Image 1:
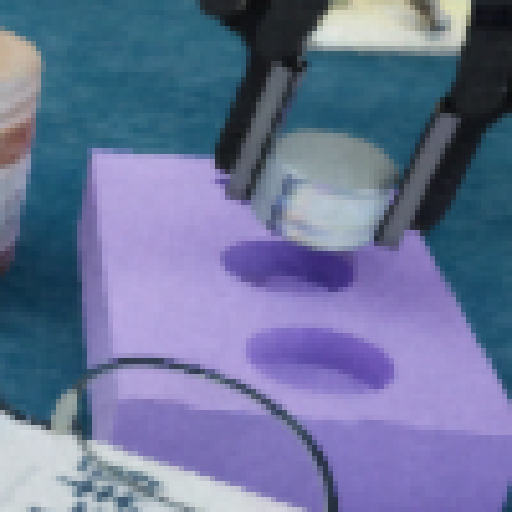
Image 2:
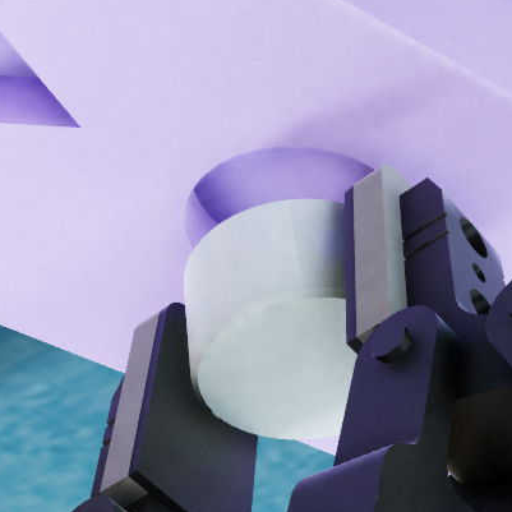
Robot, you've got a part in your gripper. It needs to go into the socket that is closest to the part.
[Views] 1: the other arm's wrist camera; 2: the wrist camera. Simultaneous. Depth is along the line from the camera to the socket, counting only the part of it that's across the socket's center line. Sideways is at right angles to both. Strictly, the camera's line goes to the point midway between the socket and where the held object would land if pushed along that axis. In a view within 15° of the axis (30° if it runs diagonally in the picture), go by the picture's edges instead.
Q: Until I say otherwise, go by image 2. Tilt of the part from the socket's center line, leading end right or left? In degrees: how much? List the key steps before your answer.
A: Leading end at [297, 278]
10 mm back along its center line: [305, 328]
If it were straight, that would be at [294, 329]
The difference has a component of 10.2 px right
At about 6.84 px/mm, that's 10.2 / 6.84 = 1.5 mm
Its rear end leans asin(1.5 / 10) = 9° that way, so its leading end points left
=> Left, 9°
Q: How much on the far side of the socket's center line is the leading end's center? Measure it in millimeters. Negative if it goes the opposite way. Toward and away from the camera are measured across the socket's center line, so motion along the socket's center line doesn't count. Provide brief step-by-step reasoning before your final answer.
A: Image 2: leading end at [297, 278], socket at [299, 228]
Image 1: leading end at [312, 217], socket at [287, 266]
Let g be the gap along the axis, d the offset away from image 2's camera, and s the offset to the right in image 2
s ≈ 0.2 mm
In image 2 it looks 7.5 mm out along the axis: 0.73 g + 0.69 d = 7.5
In image 1 it looks 14.2 mm out along the axis: 0.92 g - 0.26 d - 0.28 s = 14.2
Solving: g = 14.3 mm, d = -4.3 mm
=> -4.3
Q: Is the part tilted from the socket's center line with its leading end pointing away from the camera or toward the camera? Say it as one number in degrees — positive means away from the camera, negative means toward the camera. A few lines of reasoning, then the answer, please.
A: If it were straight, the part would be seen about 49° from end-on
It's seen about 48° from end-on
Its rear end leans 49 - 48 = 1° toward the camera, so its leading end points away from the camera
=> 1
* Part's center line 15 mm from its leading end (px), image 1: [331, 169]
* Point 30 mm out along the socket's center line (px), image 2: [290, 378]
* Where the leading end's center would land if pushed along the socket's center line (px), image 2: [301, 210]
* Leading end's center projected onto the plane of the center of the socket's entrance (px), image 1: [299, 264]
